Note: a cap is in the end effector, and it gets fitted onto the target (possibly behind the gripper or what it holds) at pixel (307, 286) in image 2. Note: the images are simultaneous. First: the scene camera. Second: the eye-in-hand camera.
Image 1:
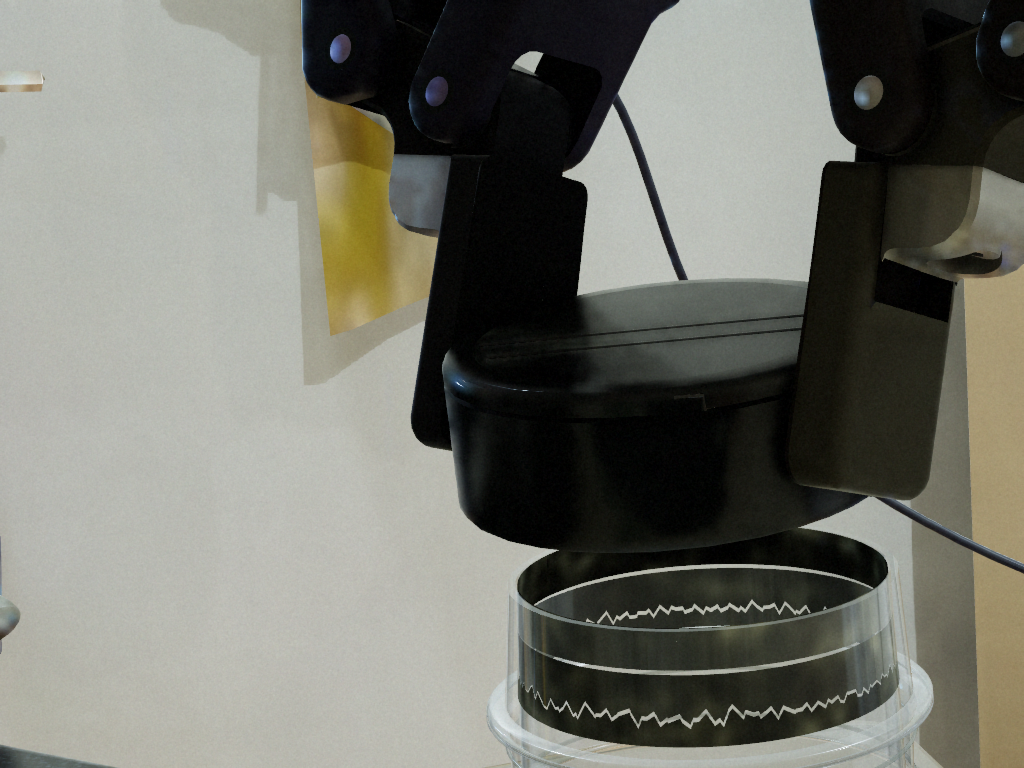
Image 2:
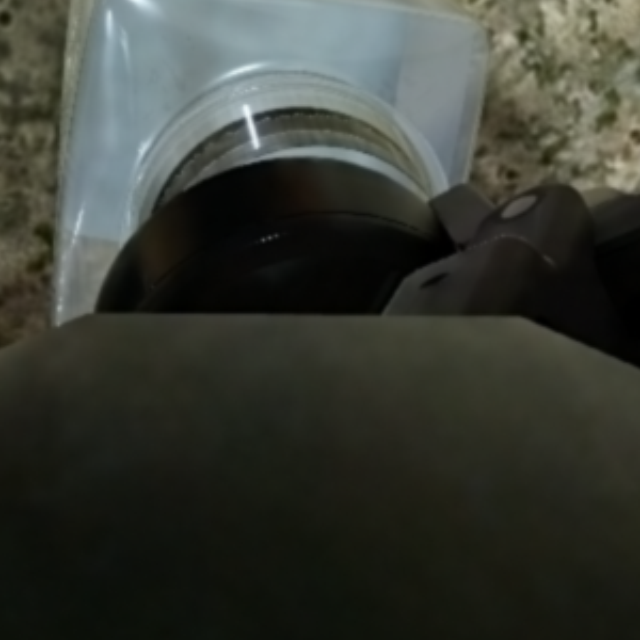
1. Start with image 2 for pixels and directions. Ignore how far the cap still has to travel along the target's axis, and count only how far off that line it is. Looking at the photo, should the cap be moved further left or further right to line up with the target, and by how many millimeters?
Further right, 5.3 mm
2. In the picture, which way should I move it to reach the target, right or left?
right
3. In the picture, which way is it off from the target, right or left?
left
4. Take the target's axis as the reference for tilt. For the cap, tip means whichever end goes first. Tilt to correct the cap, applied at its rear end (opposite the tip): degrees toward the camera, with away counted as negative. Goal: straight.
4°
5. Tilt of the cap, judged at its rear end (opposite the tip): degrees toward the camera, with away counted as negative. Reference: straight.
-4°
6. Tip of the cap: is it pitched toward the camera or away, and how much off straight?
Toward, 4°
